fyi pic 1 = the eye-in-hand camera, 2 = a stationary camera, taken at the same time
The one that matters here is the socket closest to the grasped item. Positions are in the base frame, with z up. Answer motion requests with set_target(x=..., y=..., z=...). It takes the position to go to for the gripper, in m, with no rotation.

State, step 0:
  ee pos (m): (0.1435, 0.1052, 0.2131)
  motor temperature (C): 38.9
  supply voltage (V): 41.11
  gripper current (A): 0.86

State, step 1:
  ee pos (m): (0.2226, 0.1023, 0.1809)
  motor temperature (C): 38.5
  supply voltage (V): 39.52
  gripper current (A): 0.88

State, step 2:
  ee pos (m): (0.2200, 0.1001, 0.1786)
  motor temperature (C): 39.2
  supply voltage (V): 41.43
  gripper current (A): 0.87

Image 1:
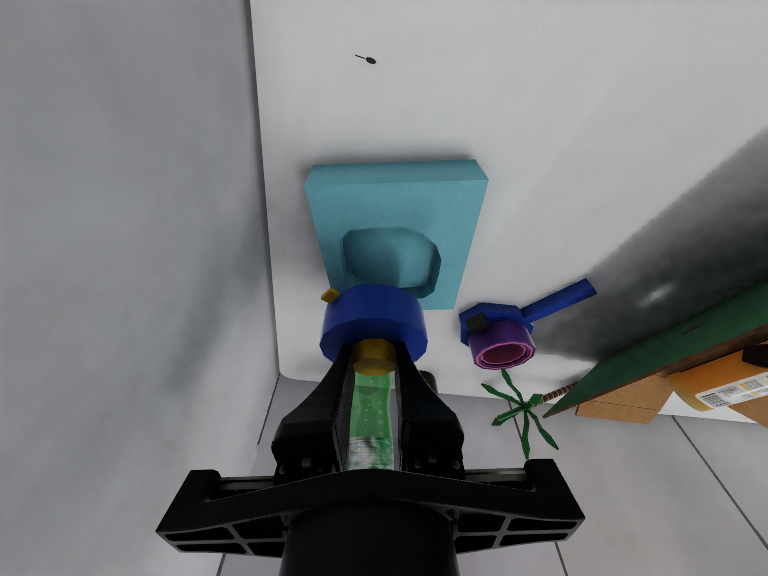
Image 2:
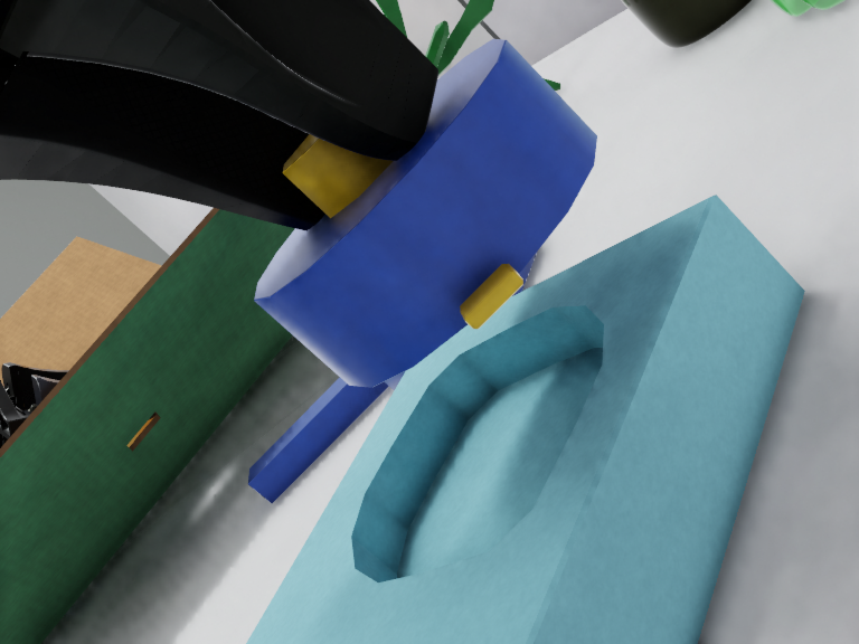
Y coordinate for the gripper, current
0.1001 m

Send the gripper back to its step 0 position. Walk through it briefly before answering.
Now at (0.2200, 0.1001, 0.1786)
Move by (-0.0765, 0.0051, 0.0345)
x: 0.2200 - 0.0765 = 0.1435
y: 0.1001 + 0.0051 = 0.1052
z: 0.1786 + 0.0345 = 0.2131
So: set_target(x=0.1435, y=0.1052, z=0.2131)

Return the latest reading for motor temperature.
39.2 C

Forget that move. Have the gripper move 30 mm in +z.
set_target(x=0.2200, y=0.1001, z=0.2086)
